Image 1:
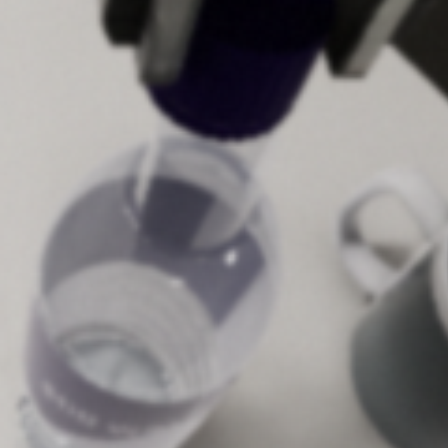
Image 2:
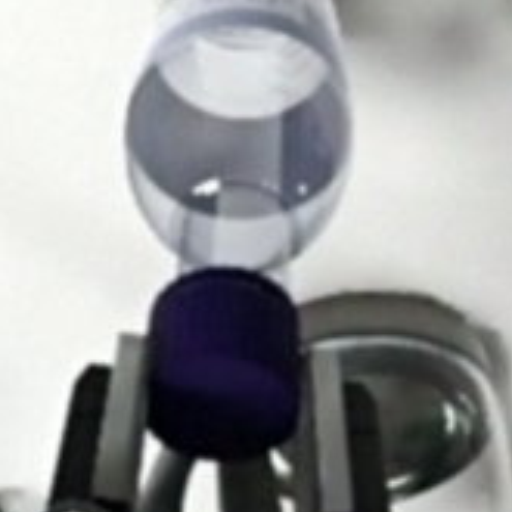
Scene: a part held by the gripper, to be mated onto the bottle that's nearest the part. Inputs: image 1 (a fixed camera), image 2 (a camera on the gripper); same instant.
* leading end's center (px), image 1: (218, 77)
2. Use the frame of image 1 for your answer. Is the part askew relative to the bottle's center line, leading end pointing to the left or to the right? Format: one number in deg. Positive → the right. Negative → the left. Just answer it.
0
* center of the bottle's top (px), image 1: (194, 192)
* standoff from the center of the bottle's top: 34 mm
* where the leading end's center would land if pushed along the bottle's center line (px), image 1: (182, 171)
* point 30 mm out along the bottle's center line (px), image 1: (227, 115)
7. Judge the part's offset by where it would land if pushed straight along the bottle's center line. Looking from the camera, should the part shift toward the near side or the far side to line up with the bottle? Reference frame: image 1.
Near side
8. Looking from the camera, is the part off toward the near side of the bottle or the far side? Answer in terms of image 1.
Far side
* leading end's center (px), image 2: (224, 320)
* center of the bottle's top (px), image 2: (235, 235)
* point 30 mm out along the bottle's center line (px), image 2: (231, 325)
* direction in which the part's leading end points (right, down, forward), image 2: [0.02, -0.45, 0.89]
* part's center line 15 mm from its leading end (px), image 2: (222, 375)
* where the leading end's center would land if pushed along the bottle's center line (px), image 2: (229, 216)
